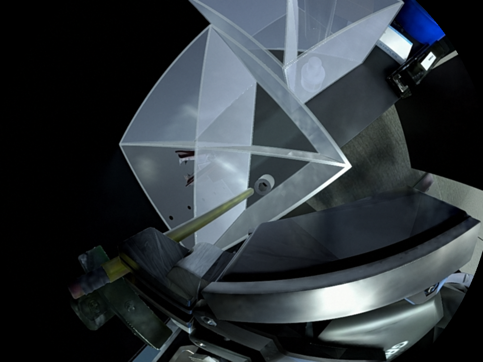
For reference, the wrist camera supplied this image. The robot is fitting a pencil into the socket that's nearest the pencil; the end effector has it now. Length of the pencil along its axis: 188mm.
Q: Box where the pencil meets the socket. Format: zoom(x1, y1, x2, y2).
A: zoom(220, 140, 320, 240)
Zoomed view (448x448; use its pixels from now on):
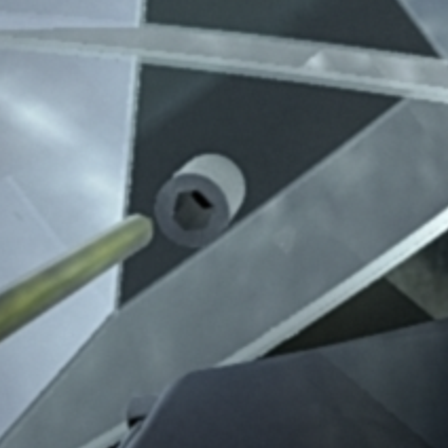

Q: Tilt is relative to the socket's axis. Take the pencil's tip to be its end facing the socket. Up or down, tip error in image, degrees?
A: Down 2°

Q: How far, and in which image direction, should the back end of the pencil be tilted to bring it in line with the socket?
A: 6° to the right

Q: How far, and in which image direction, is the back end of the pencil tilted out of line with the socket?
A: 6° to the left

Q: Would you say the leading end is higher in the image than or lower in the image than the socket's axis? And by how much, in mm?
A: 5.0 mm higher
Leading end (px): (154, 220)
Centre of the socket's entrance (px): (191, 210)
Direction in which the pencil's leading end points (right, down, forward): [0.40, -0.16, 0.90]
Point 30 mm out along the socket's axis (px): (168, 236)
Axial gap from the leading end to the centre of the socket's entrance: 33.0 mm
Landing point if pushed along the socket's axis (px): (181, 193)
